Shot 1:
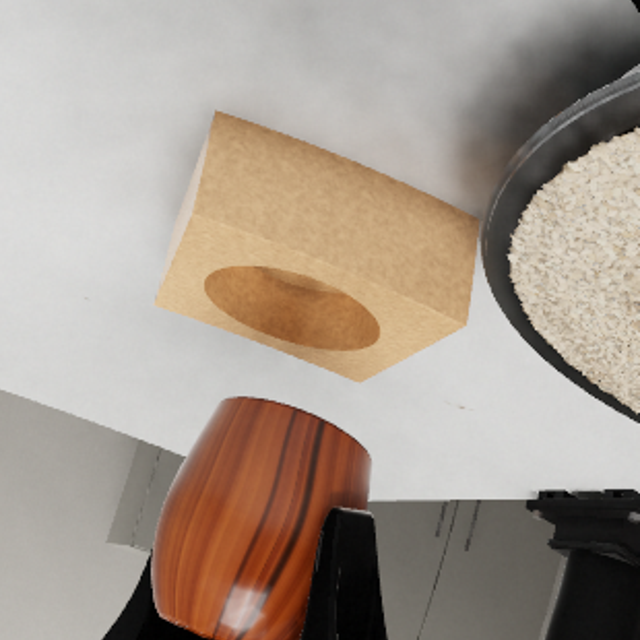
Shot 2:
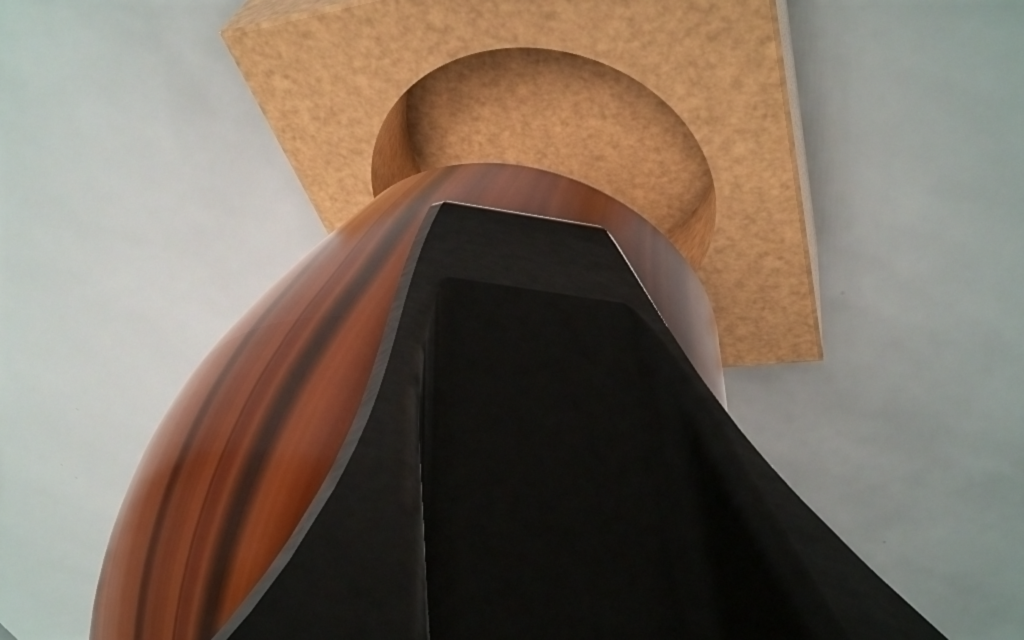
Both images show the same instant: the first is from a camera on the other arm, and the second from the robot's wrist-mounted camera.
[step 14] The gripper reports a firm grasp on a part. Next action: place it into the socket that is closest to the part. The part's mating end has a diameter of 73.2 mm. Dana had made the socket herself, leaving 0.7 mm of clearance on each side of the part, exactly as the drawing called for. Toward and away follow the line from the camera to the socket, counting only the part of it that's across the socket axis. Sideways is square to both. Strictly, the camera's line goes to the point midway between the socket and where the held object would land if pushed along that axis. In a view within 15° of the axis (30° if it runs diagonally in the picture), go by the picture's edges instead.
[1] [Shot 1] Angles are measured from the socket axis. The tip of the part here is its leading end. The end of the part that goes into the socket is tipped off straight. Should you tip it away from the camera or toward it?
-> toward

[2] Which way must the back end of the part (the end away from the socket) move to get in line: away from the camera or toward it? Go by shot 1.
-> Away from the camera

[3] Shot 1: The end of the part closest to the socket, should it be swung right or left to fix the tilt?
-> It should be swung left.

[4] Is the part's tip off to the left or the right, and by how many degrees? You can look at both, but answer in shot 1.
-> The right, 3°

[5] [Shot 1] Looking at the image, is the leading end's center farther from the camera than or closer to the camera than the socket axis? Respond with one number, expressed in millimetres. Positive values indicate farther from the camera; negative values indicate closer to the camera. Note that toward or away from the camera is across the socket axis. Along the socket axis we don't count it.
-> -9.3

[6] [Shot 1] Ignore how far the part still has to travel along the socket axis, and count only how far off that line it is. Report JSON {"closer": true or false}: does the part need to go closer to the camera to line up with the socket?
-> {"closer": false}

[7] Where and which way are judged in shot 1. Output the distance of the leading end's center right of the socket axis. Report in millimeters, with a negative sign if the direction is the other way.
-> 12.9

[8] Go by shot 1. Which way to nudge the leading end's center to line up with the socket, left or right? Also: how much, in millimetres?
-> 12.9 mm left
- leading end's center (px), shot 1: (294, 434)
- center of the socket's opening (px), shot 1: (291, 310)
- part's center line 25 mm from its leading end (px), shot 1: (273, 496)
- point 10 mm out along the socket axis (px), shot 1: (286, 333)
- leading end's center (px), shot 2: (522, 325)
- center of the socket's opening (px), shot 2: (538, 208)
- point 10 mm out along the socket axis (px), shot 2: (530, 237)
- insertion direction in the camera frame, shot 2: [0.20, -0.68, 0.70]
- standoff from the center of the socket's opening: 50.8 mm
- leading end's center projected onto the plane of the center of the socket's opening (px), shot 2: (569, 153)
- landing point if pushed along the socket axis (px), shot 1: (324, 311)

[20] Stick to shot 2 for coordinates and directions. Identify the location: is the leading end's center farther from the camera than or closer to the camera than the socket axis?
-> closer

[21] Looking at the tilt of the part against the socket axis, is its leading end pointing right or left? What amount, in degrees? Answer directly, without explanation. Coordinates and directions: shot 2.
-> 5 degrees right
